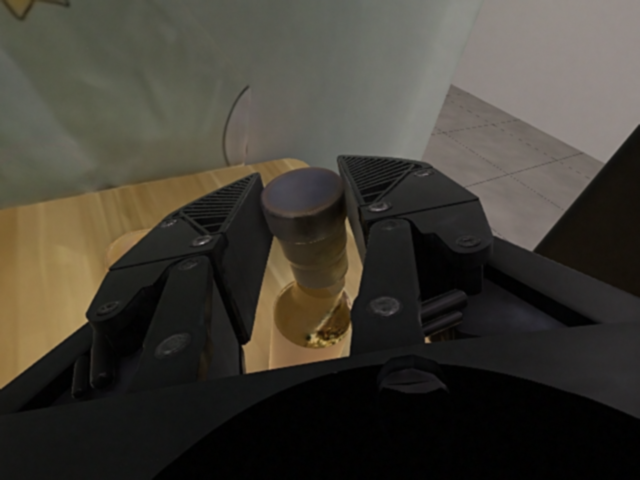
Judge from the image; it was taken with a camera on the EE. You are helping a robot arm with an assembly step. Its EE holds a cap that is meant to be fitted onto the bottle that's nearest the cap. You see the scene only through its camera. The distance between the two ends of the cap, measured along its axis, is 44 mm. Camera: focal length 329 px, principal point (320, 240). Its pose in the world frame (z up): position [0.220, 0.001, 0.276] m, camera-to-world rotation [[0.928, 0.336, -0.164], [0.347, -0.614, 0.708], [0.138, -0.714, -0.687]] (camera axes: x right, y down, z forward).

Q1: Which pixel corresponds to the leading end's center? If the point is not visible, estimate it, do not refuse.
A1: (320, 267)

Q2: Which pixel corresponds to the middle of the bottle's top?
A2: (320, 277)

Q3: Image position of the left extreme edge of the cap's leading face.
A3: (293, 267)

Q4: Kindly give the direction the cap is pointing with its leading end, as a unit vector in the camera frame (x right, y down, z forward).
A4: [0.18, 0.72, 0.67]

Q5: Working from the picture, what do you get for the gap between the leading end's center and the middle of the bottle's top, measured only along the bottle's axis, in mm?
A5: 10.3 mm

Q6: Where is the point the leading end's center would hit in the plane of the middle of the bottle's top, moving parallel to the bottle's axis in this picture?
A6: (317, 280)

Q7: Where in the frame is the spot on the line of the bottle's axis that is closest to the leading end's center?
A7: (323, 264)

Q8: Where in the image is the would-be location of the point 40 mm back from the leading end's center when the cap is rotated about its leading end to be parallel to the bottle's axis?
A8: (334, 199)

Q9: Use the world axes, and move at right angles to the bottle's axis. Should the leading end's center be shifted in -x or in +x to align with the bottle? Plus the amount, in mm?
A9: +x, 0.7 mm

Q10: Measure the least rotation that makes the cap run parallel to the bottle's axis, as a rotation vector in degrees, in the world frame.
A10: [-5, 17, 0]

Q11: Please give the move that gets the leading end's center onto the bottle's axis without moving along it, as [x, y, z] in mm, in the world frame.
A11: [0.7, 2.5, 0.0]

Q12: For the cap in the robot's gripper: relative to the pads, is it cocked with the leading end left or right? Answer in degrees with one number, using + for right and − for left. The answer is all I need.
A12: 1

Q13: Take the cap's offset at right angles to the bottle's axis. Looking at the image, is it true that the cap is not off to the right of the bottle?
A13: Yes

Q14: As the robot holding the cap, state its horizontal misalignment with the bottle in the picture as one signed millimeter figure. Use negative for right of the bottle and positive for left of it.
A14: +1.2 mm

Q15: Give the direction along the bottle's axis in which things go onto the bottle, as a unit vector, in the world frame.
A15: [0.00, 0.00, -1.00]

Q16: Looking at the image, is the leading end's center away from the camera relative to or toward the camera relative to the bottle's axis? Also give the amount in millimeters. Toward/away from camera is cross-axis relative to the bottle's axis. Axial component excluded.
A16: toward, 2.3 mm

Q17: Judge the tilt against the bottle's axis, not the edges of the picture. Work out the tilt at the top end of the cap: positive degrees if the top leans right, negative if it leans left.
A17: -18°

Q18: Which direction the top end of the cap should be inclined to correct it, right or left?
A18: It should be inclined to the right.
